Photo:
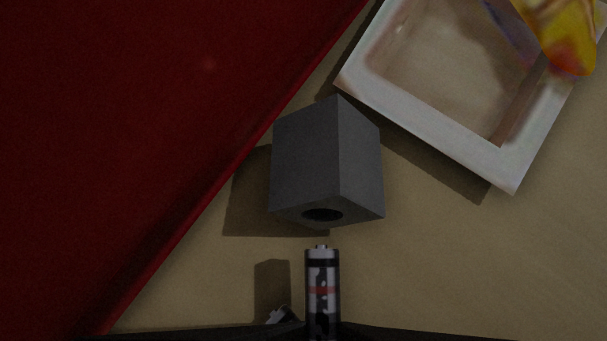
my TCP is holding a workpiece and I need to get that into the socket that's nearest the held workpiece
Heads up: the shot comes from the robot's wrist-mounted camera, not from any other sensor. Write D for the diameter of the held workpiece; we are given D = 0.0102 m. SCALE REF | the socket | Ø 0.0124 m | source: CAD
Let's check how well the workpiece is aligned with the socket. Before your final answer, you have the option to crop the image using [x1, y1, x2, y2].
[190, 111, 420, 341]
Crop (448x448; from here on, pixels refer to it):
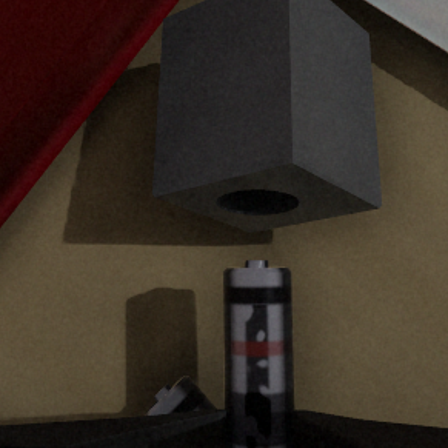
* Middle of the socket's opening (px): (257, 203)
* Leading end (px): (256, 260)
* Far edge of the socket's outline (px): (257, 215)
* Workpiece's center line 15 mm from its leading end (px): (258, 364)
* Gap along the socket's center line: 8 mm

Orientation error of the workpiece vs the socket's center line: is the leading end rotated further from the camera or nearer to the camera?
Nearer

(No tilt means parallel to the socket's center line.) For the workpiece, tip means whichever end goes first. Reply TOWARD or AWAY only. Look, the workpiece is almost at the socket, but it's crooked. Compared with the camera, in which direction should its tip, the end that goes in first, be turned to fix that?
AWAY

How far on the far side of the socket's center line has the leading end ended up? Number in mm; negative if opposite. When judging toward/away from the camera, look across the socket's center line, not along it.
3

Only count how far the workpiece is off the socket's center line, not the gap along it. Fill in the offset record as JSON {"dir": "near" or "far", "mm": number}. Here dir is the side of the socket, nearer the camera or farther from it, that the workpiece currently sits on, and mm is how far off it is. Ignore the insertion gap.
{"dir": "far", "mm": 3}
